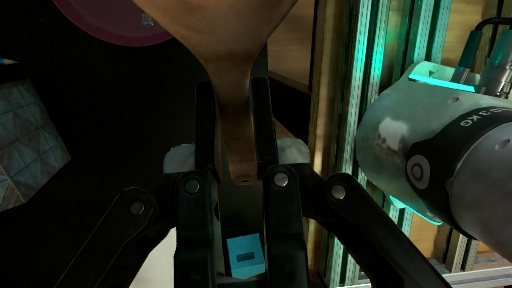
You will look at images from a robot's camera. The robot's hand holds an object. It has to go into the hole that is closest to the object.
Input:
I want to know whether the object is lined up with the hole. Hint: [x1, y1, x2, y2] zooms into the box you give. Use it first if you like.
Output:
[110, 28, 370, 288]
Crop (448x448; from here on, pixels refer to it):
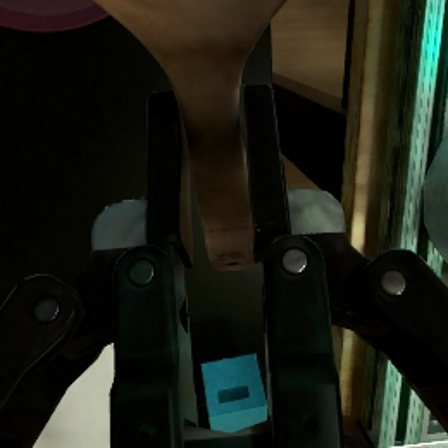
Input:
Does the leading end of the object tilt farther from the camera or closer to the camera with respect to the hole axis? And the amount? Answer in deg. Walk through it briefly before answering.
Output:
Leading end at x=233, y=264
50 mm back along its center line: x=230, y=243
If it were straight, that would be at x=229, y=204
The difference has a component of 33.9 px closer to the camera
At about 1.67 px/mm, that's 33.9 / 1.67 = 20.3 mm
Its tail end leans asin(20.3 / 50) = 24° that way, so its leading end points farther from the camera
=> farther, 24°
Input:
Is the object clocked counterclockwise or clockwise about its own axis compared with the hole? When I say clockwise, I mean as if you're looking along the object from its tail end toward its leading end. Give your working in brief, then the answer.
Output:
Across its leading end, its midline runs from x=221, y=265 to x=245, y=263
Matched to the hole, that would run from x=221, y=266 to x=245, y=261
So it's rolled about 7° clockwise
=> clockwise
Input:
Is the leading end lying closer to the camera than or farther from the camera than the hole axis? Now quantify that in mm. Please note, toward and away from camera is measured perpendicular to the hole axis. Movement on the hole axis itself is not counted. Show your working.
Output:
Leading end at x=233, y=264, hole at x=233, y=394
Gap along the axis ≈ 178.2 mm
Pushed straight in, it lands at x=241, y=395
Its miss has a component of 2.0 px closer to the camera
Scale that way ≈ 1.26 px/mm
Offset = 2.0 / 1.26 = 1.6 mm
=> closer, 1.6 mm
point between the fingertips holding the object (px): x=212, y=110
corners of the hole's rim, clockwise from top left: x=216, y=391, x=247, y=384, x=250, y=397, x=218, y=404
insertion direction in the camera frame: [0.01, 0.66, 0.75]
